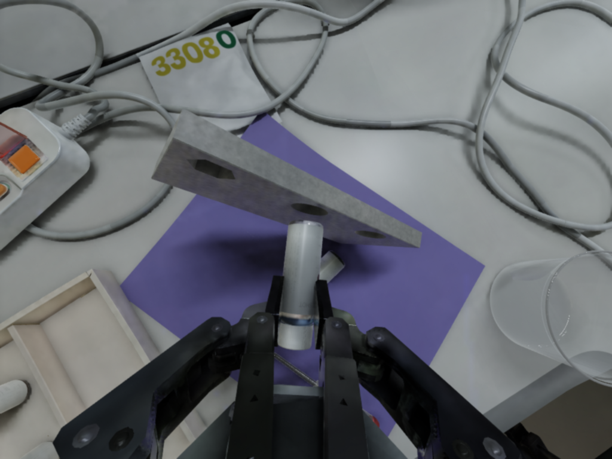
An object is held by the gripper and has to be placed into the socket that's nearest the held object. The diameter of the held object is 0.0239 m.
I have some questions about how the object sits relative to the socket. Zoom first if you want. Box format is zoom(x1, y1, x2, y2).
zoom(180, 180, 380, 380)
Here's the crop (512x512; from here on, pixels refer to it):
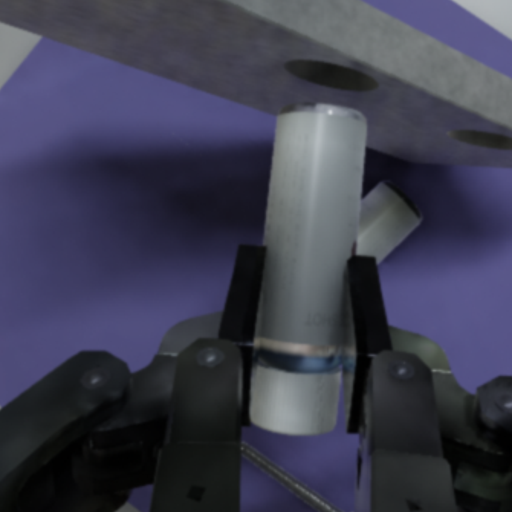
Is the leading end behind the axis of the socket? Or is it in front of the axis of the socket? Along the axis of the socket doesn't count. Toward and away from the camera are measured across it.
Behind
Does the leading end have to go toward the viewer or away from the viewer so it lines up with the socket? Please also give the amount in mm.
Toward, 7 mm
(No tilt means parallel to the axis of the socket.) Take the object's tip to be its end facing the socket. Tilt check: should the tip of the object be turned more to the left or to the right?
right
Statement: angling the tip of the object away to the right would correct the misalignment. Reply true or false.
true
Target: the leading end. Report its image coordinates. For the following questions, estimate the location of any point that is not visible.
(323, 111)
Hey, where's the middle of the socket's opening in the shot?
(330, 76)
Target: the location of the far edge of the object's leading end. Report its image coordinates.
(321, 120)
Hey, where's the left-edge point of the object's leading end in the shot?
(279, 107)
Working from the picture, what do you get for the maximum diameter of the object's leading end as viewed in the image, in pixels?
88 px
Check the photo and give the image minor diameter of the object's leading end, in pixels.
18 px
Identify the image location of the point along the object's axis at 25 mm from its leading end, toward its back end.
(313, 205)
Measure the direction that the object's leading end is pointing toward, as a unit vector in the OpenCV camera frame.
[0.10, -0.98, 0.19]
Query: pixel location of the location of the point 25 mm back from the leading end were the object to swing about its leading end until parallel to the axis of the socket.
(302, 204)
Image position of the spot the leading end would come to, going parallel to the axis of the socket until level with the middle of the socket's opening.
(329, 82)
